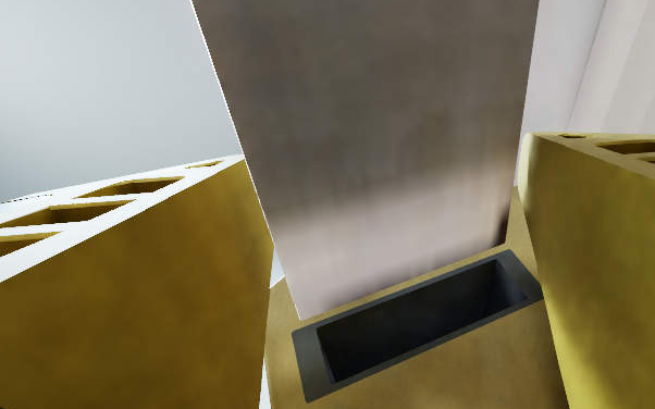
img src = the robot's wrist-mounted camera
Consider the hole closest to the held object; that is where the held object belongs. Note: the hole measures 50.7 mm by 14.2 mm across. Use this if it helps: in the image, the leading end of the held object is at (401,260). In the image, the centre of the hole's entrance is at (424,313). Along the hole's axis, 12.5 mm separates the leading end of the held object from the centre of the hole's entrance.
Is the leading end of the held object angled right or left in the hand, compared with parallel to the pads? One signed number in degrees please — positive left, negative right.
1
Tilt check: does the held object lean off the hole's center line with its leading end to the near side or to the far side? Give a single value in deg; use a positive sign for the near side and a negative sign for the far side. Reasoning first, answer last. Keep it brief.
If it were straight, the held object would be seen about 39° from end-on
It's seen about 45° from end-on
Its tail end leans 45 - 39 = 6° to the far side, so its leading end points to the near side
=> 6
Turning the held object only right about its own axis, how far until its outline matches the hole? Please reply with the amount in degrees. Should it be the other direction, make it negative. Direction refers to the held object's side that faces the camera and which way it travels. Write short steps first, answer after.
Across its leading end, its midline runs from (294,299) to (490,228)
Matched to the hole, that would run from (294,297) to (491,230)
So it's rolled about 1° right
=> -1
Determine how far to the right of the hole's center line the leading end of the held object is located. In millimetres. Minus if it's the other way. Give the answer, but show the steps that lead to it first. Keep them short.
Leading end at (401,260), hole at (424,313)
Gap along the axis ≈ 12.5 mm
Pushed straight in, it lands at (402,291)
Its miss has a component of 21.5 px left
Scale that way ≈ 4.0 px/mm
Offset = 21.5 / 4.0 = 5.4 mm
=> -5.4
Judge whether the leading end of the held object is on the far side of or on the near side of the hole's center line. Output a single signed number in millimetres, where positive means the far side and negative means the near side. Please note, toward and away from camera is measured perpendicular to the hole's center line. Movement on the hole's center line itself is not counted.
6.3
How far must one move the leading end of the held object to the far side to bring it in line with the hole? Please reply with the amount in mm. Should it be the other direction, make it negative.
-6.3
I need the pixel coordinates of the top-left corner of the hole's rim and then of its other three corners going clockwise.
(315,328), (496,258), (528,299), (330,385)
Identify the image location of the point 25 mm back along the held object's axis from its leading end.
(394,168)
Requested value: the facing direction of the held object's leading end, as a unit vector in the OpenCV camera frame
[0.04, 0.82, 0.57]
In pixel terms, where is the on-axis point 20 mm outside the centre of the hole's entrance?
(425,261)
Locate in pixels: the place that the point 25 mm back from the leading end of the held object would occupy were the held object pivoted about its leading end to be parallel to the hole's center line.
(397,176)
